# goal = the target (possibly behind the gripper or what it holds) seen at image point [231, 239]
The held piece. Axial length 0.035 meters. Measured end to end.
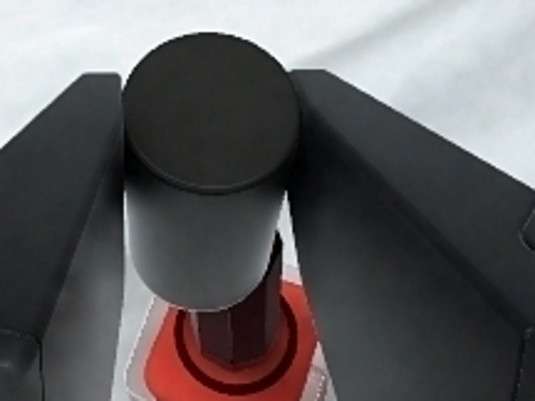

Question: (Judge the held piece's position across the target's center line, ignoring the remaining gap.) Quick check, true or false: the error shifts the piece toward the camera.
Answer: True

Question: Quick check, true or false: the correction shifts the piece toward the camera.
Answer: False

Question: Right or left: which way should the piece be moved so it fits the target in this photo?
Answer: right

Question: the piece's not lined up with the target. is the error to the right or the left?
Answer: to the left

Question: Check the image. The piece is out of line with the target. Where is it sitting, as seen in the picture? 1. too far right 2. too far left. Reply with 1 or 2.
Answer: 2

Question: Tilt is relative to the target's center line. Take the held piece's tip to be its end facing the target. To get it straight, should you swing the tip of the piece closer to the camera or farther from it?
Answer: closer

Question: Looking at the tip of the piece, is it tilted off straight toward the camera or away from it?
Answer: Away

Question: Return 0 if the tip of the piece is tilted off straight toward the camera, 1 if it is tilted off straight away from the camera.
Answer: 1

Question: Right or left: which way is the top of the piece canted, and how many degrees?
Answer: Right, 4 degrees

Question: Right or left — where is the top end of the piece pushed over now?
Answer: It is pushed over to the right.

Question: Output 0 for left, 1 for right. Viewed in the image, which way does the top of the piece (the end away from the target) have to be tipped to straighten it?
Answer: 0
